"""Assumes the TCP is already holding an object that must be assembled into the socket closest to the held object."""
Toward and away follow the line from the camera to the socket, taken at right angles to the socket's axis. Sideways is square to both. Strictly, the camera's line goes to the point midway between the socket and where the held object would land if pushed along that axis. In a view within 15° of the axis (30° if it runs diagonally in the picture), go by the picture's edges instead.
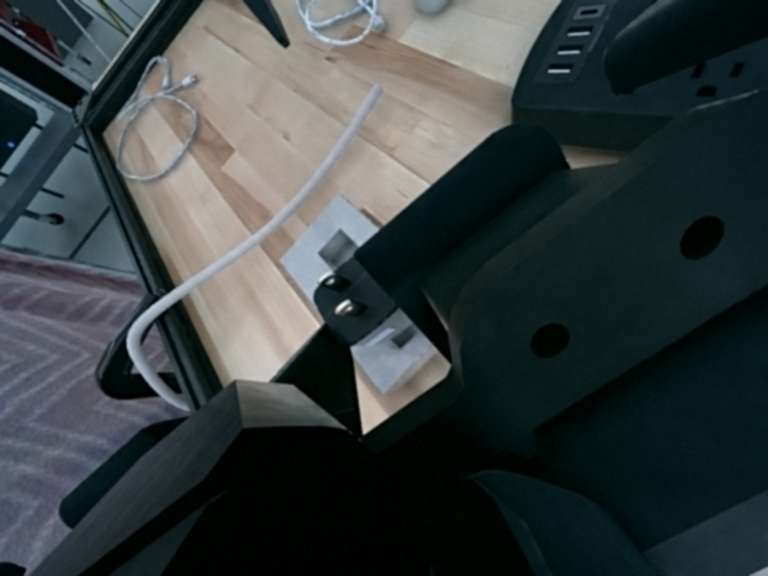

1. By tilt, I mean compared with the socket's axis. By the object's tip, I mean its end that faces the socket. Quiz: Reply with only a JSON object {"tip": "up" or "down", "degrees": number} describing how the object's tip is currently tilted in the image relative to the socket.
{"tip": "up", "degrees": 2}

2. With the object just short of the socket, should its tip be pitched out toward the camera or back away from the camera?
Out toward the camera

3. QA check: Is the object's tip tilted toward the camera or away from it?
The tip is tilted 3° away from the camera.

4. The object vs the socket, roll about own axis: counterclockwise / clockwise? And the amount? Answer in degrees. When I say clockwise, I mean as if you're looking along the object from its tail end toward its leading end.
Clockwise, 8 degrees

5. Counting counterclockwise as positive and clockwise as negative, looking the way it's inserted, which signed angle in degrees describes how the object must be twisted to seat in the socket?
8°

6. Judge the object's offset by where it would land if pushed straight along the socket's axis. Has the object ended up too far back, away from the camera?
Yes
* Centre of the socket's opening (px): [396, 312]
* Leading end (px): [384, 308]
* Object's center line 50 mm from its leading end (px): [338, 293]
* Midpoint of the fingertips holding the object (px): [368, 307]
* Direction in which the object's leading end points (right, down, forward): [0.33, 0.18, 0.93]
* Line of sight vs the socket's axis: 20 degrees
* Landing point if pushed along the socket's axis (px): [393, 312]
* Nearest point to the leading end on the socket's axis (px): [388, 309]
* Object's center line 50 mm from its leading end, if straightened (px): [335, 286]
